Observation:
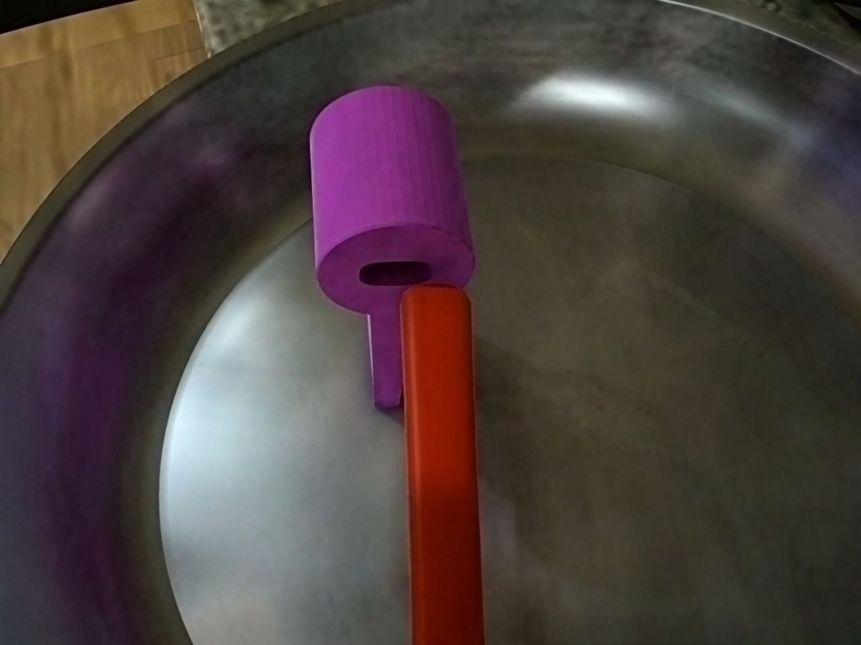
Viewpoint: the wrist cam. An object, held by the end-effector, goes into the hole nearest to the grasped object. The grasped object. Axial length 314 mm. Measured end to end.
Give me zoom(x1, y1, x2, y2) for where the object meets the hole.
zoom(270, 190, 570, 490)
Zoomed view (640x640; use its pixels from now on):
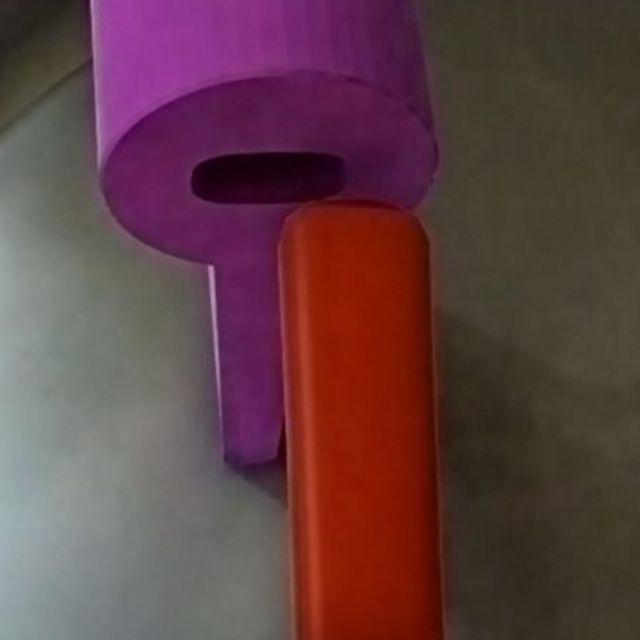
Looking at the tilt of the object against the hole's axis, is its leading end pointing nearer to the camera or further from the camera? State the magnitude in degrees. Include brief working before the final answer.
Leading end at (352,208)
50 mm back along its center line: (367,615)
If it were straight, that would be at (405,627)
The difference has a component of 14.1 px nearer to the camera
At about 3.85 px/mm, that's 14.1 / 3.85 = 3.7 mm
Its tail end leans asin(3.7 / 50) = 4° that way, so its leading end points further from the camera
So: Further, 4 degrees
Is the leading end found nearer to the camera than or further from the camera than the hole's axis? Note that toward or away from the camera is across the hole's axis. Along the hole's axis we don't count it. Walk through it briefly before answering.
Leading end at (352,208), hole at (270,178)
Gap along the axis ≈ 7.2 mm
Pushed straight in, it lands at (346,156)
Its miss has a component of 13.8 px nearer to the camera
Scale that way ≈ 5.02 px/mm
Offset = 13.8 / 5.02 = 2.7 mm
So: Nearer
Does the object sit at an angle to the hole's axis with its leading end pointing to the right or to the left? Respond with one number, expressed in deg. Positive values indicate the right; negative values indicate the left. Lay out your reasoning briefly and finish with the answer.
Leading end at (352,208)
50 mm back along its center line: (367,615)
If it were straight, that would be at (405,627)
The difference has a component of 36.7 px to the left
At about 10.21 px/mm, that's 36.7 / 10.21 = 3.6 mm
Its tail end leans asin(3.6 / 50) = 4° that way, so its leading end points to the right
So: 4
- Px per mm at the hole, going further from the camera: 5.0
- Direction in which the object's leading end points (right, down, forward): [-0.03, -0.81, 0.58]
